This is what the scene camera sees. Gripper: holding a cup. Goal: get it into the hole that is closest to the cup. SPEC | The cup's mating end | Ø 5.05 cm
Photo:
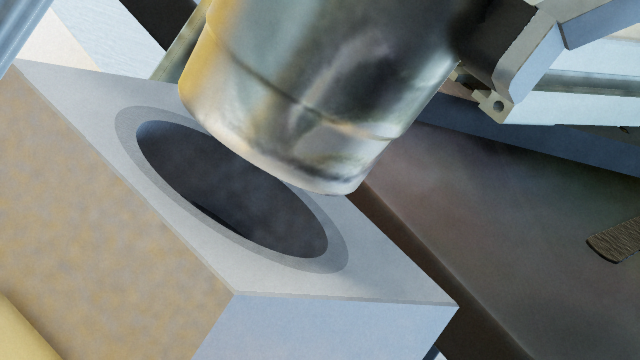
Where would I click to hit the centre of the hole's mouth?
(232, 188)
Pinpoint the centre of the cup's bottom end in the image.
(263, 140)
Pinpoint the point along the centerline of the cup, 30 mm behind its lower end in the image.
(330, 32)
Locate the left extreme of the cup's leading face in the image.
(176, 86)
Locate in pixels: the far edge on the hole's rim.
(251, 159)
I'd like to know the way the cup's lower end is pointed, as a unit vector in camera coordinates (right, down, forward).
[-0.51, 0.82, 0.26]
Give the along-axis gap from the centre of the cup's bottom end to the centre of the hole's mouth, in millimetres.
13.6 mm
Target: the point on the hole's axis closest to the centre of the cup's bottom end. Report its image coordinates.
(263, 141)
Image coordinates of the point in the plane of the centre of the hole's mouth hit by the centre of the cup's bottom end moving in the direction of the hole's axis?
(233, 187)
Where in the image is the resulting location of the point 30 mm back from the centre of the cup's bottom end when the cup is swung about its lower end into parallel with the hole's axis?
(333, 35)
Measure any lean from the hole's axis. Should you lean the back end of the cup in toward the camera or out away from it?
toward
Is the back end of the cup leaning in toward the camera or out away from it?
away
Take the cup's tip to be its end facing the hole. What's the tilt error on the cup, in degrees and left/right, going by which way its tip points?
1.8° right
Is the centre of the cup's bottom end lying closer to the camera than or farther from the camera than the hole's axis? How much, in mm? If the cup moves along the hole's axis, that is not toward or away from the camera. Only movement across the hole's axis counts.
farther, 0.5 mm
